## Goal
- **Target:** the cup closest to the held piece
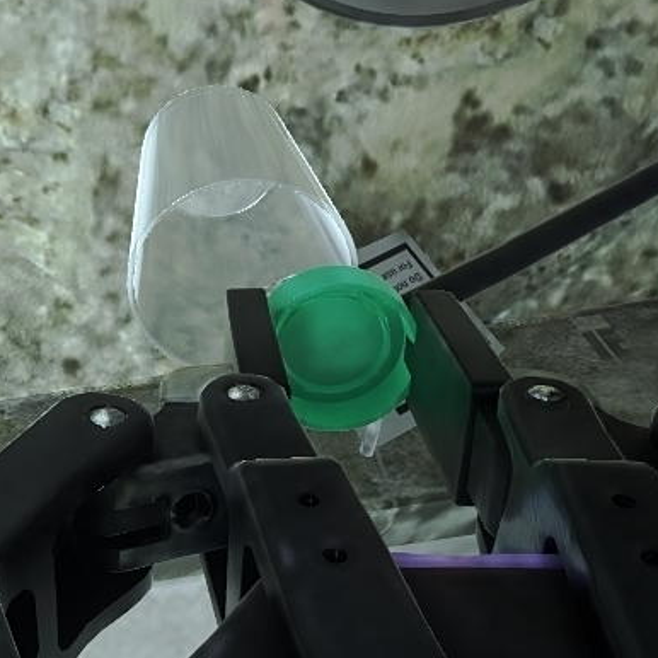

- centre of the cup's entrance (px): [242, 283]
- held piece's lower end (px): [330, 337]
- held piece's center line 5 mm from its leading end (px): [334, 349]
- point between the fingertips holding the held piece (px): [333, 336]
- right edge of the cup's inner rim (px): [350, 254]
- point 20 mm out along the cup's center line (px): [253, 332]
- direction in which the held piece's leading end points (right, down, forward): [0.02, -0.37, 0.93]
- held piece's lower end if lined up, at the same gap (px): [263, 377]
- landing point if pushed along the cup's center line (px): [299, 247]

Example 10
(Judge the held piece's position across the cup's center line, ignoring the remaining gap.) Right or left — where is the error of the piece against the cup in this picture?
Right

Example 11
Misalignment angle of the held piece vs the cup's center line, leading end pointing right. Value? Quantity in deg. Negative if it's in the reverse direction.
0

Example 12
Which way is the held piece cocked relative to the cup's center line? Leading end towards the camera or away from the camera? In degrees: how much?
away, 8 deg

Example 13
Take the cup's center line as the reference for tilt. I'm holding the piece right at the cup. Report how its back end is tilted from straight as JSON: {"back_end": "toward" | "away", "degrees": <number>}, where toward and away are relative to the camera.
{"back_end": "toward", "degrees": 8}

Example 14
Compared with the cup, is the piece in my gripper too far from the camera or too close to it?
It's too close to the camera.

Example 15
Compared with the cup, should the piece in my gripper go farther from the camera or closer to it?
It should go farther from the camera.
